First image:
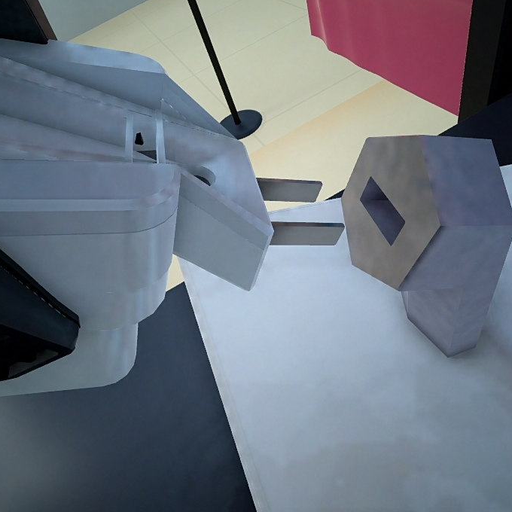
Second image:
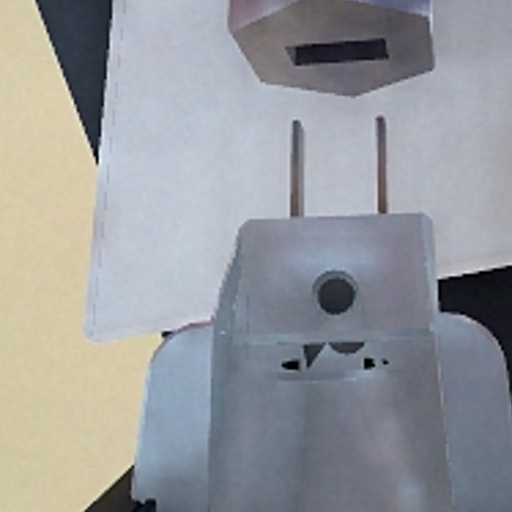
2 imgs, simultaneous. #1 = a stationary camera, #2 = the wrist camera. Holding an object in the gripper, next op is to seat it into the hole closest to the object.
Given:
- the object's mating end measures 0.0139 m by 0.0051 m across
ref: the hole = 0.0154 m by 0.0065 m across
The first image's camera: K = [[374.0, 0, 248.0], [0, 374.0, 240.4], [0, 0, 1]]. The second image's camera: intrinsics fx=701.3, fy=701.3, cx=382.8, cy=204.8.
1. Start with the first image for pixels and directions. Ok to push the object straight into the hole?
Not yet. Turn the object 3° counterclockwise, as seen from its back end. Then guide it straight in.

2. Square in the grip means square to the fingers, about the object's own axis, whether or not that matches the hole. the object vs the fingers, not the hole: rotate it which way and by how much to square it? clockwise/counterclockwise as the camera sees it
clockwise, 6°

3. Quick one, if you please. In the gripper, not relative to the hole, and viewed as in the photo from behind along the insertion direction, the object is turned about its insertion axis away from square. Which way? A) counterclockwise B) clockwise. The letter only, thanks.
A
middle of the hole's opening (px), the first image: (380, 209)
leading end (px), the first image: (328, 212)
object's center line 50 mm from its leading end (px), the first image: (52, 203)
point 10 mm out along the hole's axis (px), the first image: (337, 209)
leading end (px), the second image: (339, 124)
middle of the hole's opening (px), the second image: (337, 52)
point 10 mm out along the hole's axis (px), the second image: (338, 112)
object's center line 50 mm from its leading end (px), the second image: (341, 476)
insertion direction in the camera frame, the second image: [-0.03, -0.96, 0.27]
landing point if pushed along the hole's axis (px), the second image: (339, 54)
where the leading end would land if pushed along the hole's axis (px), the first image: (379, 212)

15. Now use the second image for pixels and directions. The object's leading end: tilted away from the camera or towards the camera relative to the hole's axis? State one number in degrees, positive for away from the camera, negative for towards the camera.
2
